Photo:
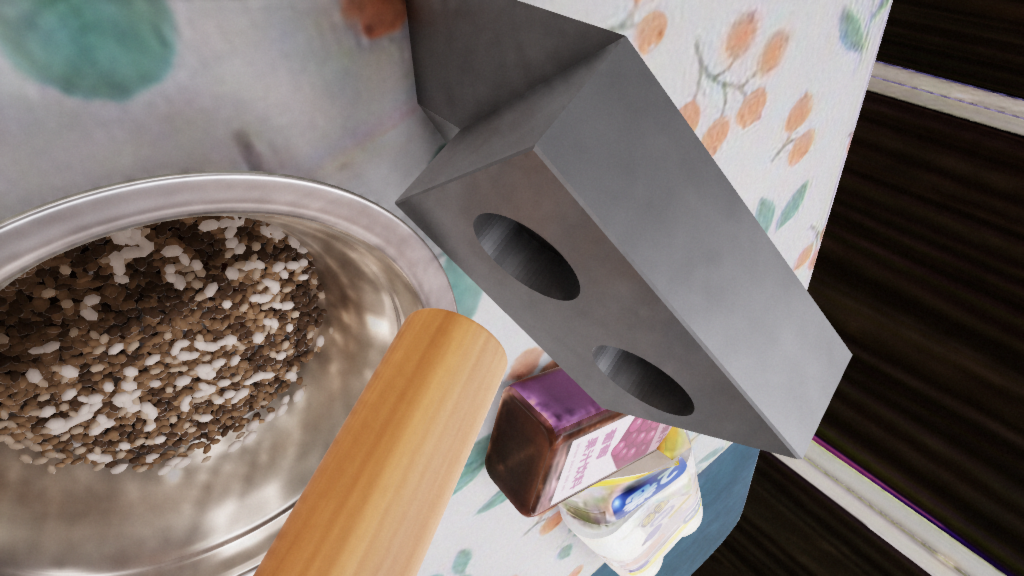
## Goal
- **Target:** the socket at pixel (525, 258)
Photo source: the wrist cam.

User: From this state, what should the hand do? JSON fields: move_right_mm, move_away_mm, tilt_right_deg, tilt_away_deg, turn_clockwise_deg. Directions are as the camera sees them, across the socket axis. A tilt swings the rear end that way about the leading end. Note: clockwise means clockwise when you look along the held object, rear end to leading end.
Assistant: {"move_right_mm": 0.7, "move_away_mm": -18.7, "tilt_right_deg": -9, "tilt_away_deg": 19, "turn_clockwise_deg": 0}
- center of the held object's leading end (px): [457, 342]
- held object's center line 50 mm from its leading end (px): [350, 549]
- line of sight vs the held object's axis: 60°
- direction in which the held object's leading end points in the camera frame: [0.34, -0.72, 0.61]
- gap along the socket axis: 20 mm
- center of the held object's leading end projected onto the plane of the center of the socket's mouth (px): [505, 280]
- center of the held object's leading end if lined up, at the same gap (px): [471, 329]
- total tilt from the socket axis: 21°
